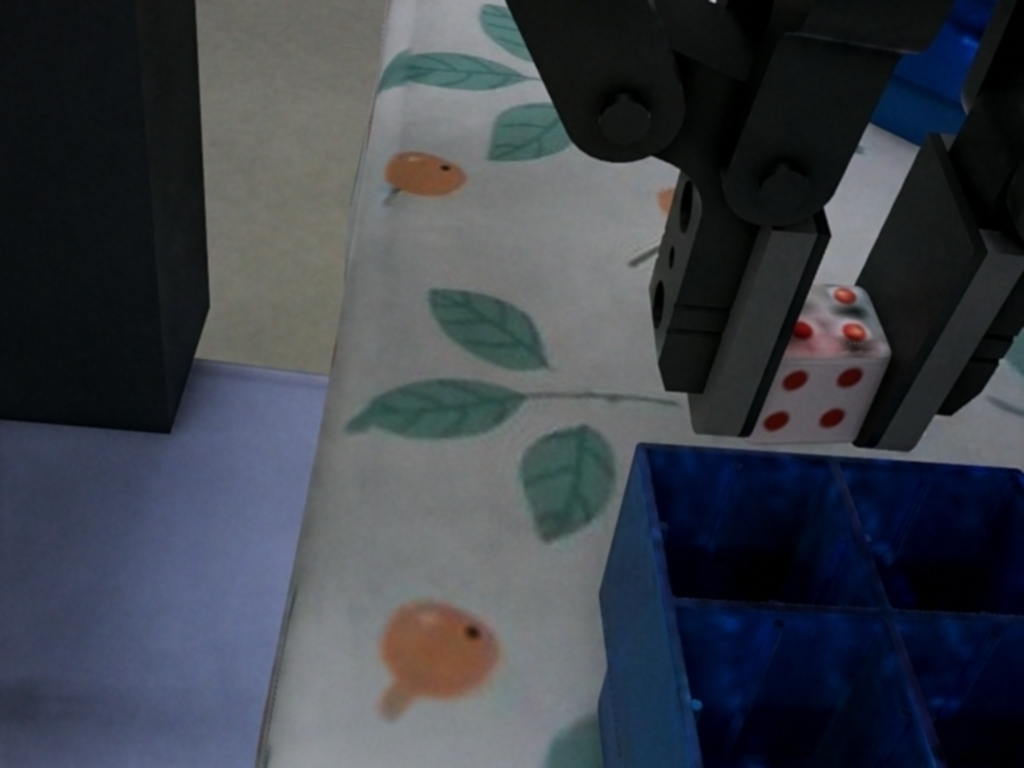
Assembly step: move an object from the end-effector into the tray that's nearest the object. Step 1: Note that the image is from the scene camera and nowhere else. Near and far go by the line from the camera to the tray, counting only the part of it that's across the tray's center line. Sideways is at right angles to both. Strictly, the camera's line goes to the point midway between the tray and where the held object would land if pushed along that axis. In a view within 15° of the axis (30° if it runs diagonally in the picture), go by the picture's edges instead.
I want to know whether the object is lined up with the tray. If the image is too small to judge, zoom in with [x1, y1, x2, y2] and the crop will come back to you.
[540, 200, 1010, 670]
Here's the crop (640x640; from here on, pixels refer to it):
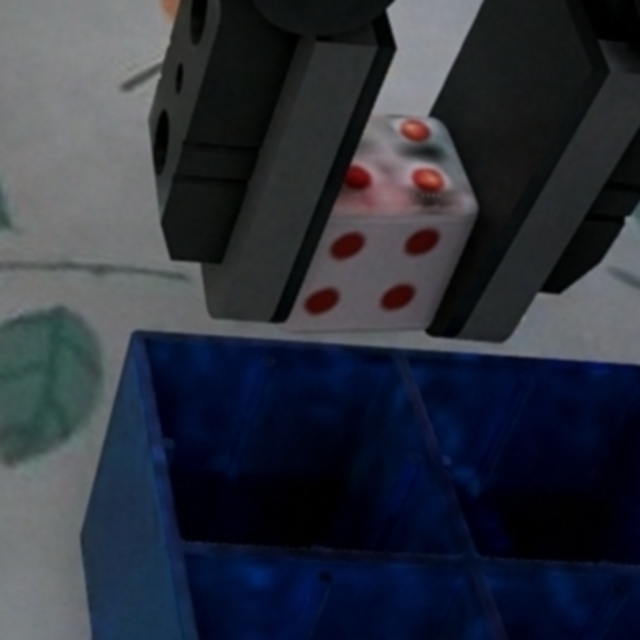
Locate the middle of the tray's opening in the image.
(296, 440)
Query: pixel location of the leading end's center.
(337, 286)
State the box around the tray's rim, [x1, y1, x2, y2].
[145, 337, 464, 555]
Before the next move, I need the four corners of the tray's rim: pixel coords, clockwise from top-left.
(145, 337), (396, 353), (464, 555), (180, 541)
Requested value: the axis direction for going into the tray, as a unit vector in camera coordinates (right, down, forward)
[-0.12, 0.76, 0.64]
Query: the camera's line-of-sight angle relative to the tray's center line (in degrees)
47°
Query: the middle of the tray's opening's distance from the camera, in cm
18.1 cm
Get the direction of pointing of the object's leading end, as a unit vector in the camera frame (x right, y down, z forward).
[-0.13, 0.75, 0.65]
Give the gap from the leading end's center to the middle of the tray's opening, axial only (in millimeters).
17.8 mm
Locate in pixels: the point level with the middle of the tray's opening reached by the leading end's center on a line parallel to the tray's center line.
(293, 410)
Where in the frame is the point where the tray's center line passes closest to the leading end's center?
(341, 316)
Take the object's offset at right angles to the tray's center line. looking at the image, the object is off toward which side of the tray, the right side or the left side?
the left side
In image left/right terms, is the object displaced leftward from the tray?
Yes
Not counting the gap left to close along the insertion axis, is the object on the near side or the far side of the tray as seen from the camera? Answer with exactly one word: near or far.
far
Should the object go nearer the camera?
Yes
